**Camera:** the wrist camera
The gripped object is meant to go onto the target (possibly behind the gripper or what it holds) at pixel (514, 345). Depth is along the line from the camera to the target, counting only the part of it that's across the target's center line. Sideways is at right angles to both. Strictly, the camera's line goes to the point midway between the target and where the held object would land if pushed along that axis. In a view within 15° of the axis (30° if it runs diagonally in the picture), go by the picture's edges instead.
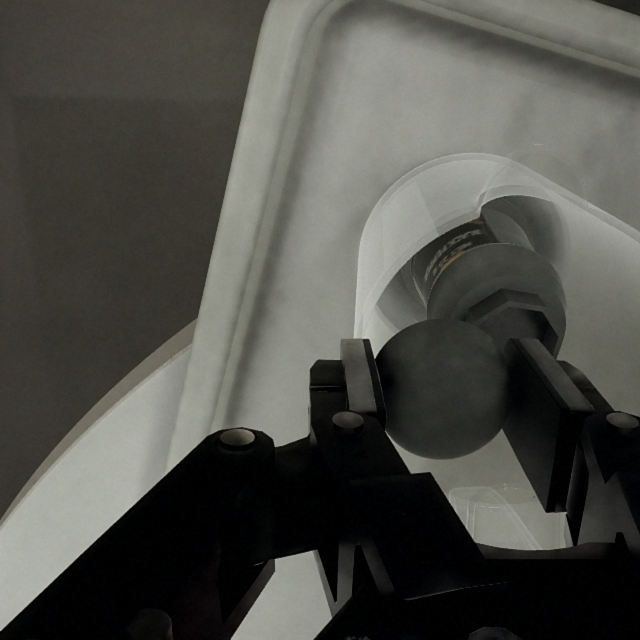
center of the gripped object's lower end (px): (437, 382)
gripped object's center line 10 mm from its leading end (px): (445, 404)
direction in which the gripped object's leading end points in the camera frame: [-0.03, -0.39, 0.92]
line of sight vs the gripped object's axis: 30°
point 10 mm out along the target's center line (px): (524, 364)
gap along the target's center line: 22.5 mm
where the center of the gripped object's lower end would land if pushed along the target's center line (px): (424, 338)
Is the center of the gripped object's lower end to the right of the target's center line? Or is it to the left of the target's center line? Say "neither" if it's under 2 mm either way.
left
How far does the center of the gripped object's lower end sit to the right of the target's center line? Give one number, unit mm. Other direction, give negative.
-19.9
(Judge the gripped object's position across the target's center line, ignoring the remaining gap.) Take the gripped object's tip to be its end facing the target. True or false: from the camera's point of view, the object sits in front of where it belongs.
True
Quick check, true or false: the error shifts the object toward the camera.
True
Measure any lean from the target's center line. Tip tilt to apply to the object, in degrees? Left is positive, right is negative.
-2°
